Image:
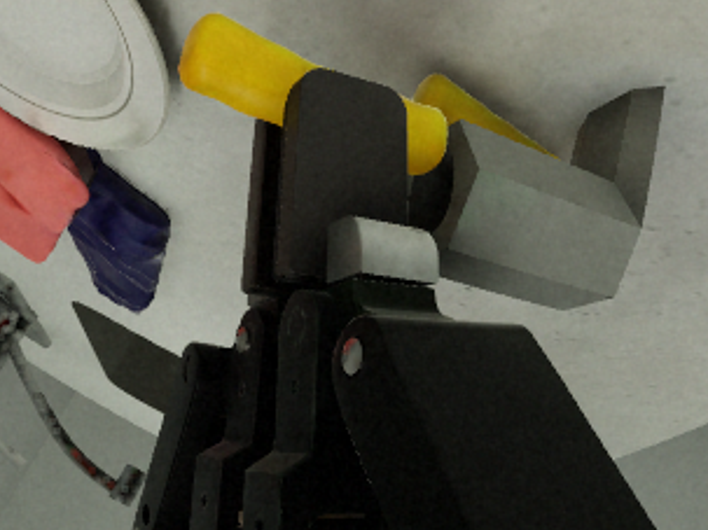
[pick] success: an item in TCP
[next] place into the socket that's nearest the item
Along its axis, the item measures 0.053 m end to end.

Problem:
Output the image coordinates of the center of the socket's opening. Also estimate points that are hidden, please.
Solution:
(430, 192)
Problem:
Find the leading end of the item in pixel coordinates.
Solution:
(436, 145)
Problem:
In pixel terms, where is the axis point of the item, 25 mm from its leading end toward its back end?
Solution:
(327, 102)
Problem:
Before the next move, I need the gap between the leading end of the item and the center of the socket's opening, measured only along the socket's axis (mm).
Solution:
1.9
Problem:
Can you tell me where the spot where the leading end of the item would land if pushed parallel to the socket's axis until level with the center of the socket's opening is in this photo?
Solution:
(443, 148)
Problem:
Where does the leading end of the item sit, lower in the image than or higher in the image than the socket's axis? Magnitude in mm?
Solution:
9.1 mm higher
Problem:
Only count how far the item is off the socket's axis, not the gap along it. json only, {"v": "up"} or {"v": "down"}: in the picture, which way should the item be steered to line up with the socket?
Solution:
{"v": "down"}
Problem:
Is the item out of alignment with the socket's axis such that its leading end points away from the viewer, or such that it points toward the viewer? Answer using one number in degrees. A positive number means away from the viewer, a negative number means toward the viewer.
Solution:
1.0
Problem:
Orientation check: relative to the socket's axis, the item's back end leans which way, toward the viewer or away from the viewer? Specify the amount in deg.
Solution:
1.0 deg toward
